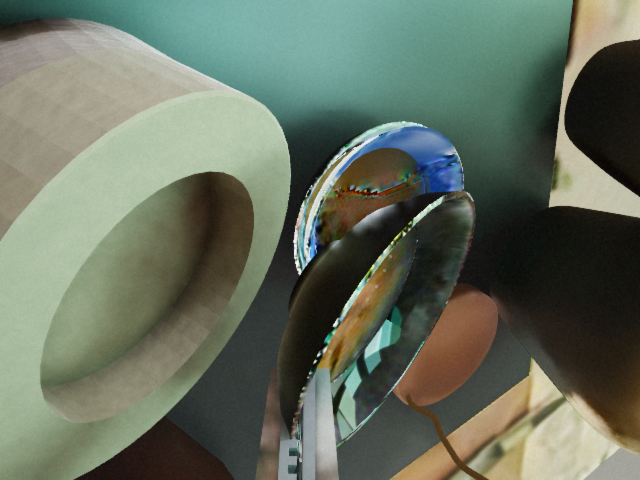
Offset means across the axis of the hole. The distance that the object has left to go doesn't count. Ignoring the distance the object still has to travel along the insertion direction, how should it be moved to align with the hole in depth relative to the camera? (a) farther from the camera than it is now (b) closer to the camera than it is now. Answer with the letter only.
b
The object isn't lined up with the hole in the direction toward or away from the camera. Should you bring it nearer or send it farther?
Nearer
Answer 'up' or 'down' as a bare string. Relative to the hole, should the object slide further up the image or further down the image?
down
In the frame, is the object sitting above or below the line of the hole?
Above
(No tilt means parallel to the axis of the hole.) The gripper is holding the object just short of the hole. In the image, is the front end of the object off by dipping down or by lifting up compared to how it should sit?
up
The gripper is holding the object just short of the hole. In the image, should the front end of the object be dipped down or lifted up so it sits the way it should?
down
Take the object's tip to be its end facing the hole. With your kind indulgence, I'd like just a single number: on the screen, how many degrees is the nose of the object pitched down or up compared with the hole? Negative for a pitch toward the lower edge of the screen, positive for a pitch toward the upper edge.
+3°
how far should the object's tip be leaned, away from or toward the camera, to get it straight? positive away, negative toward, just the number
-8°
